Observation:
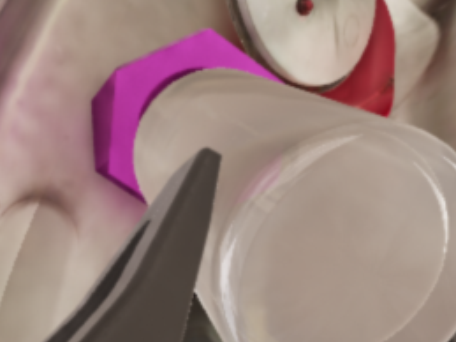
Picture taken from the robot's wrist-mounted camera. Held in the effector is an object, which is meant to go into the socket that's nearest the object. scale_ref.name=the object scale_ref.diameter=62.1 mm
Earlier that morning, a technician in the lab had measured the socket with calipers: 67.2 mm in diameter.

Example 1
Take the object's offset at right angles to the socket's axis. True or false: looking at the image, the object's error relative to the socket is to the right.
False

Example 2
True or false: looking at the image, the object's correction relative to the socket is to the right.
True

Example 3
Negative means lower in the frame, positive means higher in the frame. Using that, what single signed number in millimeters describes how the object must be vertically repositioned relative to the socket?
-8.5 mm
